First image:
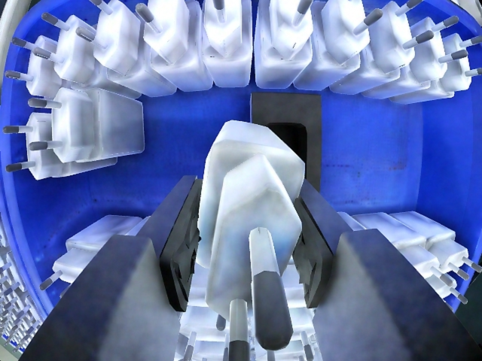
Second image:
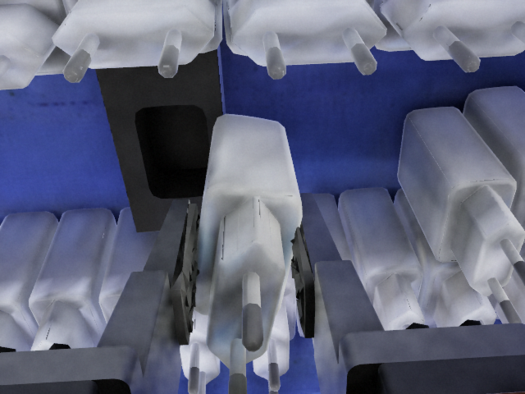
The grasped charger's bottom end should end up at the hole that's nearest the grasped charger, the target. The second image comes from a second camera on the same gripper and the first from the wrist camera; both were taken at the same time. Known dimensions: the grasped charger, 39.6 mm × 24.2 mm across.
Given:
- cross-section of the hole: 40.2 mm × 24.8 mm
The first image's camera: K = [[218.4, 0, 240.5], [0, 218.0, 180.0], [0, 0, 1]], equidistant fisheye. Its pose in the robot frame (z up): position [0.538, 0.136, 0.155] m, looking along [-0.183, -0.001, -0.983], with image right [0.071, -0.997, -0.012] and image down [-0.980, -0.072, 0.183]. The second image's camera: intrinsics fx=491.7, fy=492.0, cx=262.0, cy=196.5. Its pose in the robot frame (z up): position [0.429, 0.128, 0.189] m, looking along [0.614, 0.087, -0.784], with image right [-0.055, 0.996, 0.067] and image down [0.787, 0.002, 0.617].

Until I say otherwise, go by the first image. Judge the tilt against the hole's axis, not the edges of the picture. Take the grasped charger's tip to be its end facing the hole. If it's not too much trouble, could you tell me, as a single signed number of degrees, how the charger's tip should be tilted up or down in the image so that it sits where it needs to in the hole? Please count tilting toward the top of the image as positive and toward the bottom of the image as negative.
-10.3°
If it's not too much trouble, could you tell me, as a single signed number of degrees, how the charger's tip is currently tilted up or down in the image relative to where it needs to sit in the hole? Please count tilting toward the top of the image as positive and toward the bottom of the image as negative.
+10.3°
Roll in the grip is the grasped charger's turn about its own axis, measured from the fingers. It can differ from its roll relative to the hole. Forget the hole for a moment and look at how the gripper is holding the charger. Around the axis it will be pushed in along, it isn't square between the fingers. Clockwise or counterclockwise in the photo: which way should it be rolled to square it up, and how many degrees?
counterclockwise, 12.0 degrees
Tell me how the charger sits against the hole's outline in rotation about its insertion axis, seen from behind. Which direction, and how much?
Clockwise, 12.0 degrees
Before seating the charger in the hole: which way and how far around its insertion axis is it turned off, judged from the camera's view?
clockwise 12.0°
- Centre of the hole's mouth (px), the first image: (285, 158)
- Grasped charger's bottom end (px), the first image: (241, 162)
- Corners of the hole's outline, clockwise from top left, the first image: (262, 122), (307, 123), (305, 193), (263, 194)
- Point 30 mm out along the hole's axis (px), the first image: (298, 164)
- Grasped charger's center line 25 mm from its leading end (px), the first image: (242, 180)
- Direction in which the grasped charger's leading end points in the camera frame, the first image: [-0.01, -0.36, 0.93]
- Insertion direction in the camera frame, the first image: [0.01, -0.18, 0.98]
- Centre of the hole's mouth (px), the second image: (176, 154)
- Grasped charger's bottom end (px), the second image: (243, 169)
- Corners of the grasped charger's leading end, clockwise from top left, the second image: (215, 110), (288, 121), (267, 222), (201, 214)
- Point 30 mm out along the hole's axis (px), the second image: (169, 206)
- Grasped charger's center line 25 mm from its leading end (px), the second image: (243, 204)
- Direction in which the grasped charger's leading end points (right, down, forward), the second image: [-0.04, -0.47, 0.88]
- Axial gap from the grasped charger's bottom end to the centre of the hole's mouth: 13.0 mm
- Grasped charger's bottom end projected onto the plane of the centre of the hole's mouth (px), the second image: (241, 149)
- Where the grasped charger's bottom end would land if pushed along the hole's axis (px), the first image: (241, 160)
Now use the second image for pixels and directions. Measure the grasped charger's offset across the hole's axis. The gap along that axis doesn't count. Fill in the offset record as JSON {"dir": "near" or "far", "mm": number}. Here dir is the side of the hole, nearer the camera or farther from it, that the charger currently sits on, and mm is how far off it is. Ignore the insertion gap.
{"dir": "near", "mm": 3.5}
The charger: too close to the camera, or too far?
Too close
